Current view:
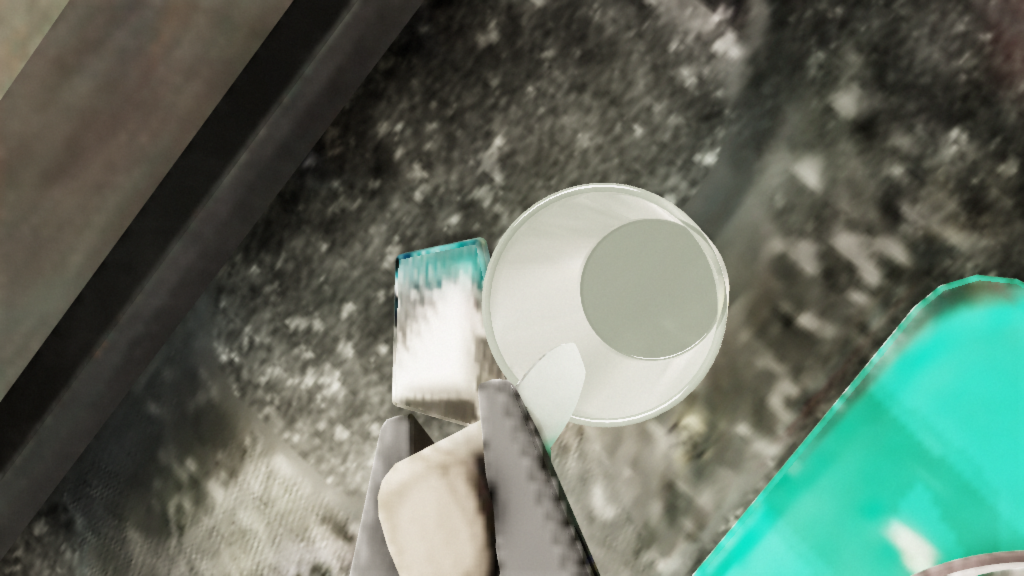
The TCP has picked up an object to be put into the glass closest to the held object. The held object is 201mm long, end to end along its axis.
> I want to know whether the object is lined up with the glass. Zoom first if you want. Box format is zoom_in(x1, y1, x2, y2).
zoom_in(310, 66, 820, 576)
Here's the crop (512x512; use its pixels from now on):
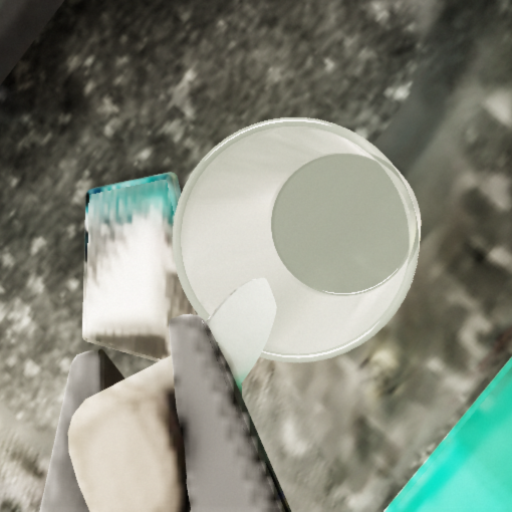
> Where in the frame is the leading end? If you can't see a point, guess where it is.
(270, 293)
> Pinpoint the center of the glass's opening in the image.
(292, 240)
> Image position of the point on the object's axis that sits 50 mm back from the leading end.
(253, 305)
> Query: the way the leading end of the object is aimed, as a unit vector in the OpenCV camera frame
[0.13, 0.01, 0.99]
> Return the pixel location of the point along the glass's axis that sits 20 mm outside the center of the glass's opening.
(279, 244)
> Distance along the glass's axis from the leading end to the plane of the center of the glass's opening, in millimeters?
Hard to tell from nearly end-on: probably 0 to 23 mm. A side view would help.
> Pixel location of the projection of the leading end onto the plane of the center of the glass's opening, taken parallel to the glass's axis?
(271, 293)
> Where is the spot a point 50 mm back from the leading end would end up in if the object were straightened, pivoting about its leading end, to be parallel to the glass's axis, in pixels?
(230, 314)
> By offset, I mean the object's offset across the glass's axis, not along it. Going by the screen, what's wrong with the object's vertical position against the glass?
It's low
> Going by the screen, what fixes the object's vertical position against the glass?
Bring it higher
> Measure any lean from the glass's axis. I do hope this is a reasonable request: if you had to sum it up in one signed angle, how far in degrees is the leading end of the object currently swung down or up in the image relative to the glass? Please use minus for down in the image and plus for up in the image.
-2°
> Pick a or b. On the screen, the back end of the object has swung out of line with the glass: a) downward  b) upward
b
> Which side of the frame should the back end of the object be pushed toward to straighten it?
Left
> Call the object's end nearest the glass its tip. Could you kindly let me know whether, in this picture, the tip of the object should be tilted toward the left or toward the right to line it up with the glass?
The tip should be tilted toward the right.
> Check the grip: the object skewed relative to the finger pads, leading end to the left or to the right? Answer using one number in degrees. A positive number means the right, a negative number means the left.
2
